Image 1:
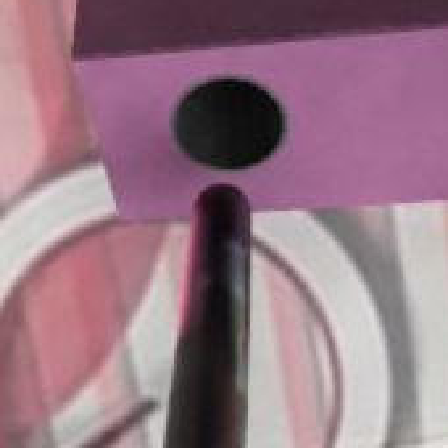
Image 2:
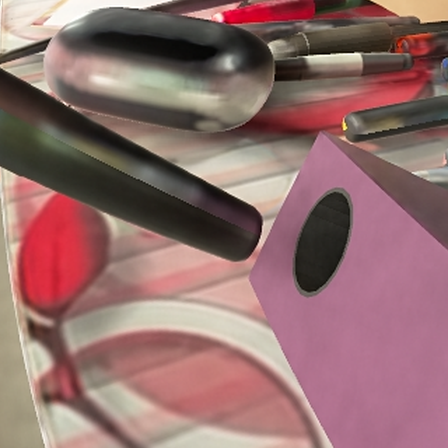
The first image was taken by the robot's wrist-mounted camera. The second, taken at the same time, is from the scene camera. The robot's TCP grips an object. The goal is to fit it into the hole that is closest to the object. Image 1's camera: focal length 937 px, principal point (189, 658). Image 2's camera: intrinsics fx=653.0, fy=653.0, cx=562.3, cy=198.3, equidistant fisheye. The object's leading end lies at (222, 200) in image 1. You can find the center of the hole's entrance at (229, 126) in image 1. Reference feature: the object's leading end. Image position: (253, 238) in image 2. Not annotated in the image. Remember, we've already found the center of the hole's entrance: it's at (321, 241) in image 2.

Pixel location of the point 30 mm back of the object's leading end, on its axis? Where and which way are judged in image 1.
(207, 410)

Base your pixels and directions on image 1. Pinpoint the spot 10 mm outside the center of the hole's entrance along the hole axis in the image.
(225, 193)

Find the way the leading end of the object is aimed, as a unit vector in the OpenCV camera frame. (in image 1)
[0.07, -0.94, 0.33]

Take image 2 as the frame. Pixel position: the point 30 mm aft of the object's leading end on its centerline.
(30, 133)

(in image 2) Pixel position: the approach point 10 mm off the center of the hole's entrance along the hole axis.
(252, 215)

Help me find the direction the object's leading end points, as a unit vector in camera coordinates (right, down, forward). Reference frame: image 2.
[0.61, 0.39, 0.69]

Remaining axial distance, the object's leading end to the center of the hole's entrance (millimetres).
8.3 mm

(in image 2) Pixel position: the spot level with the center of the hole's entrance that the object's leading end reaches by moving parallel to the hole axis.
(309, 259)

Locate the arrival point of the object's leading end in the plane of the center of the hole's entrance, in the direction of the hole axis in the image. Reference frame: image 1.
(225, 146)

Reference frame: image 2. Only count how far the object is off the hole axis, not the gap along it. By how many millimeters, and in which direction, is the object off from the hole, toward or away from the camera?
1.6 mm away from the camera

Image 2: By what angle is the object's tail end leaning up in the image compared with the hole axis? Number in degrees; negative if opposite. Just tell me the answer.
3

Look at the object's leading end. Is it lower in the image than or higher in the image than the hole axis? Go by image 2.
lower

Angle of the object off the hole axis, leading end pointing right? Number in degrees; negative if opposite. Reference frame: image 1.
1
